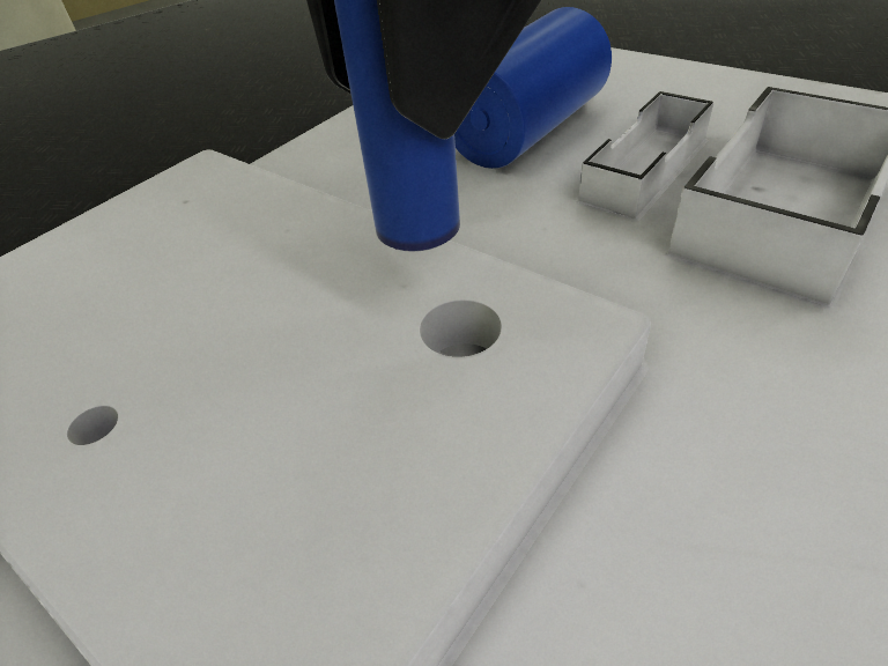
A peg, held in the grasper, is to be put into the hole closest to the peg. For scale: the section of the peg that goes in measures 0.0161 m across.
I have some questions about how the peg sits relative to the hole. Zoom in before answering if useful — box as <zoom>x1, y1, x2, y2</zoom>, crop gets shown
<zoom>250, 40, 610, 400</zoom>
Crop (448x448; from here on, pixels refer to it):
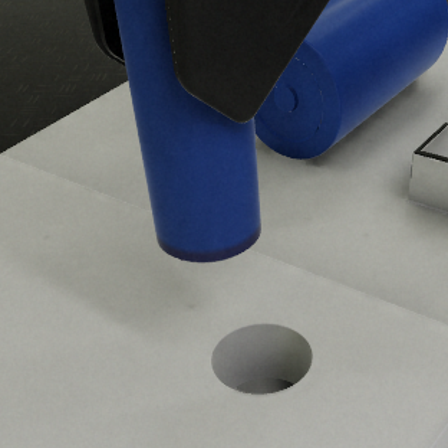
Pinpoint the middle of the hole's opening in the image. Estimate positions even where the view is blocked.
[261, 356]
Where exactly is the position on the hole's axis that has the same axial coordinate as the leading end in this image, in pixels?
[252, 249]
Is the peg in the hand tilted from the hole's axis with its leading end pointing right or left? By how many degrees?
0°
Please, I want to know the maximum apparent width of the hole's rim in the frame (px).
100 px
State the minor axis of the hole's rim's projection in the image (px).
69 px
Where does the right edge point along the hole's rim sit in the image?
[311, 351]
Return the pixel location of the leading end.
[209, 233]
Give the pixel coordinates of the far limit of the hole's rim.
[257, 323]
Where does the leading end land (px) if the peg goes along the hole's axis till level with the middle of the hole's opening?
[222, 339]
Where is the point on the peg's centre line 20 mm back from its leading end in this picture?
[193, 107]
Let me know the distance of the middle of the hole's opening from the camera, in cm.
12.5 cm
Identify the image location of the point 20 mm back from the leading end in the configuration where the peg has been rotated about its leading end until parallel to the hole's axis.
[193, 108]
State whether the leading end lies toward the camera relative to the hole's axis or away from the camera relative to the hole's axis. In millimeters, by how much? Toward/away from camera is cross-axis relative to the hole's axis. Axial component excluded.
Away, 5 mm
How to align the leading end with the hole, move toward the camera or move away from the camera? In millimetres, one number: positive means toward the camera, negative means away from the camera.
5
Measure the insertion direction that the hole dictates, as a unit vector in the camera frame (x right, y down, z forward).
[0.08, 0.71, 0.70]
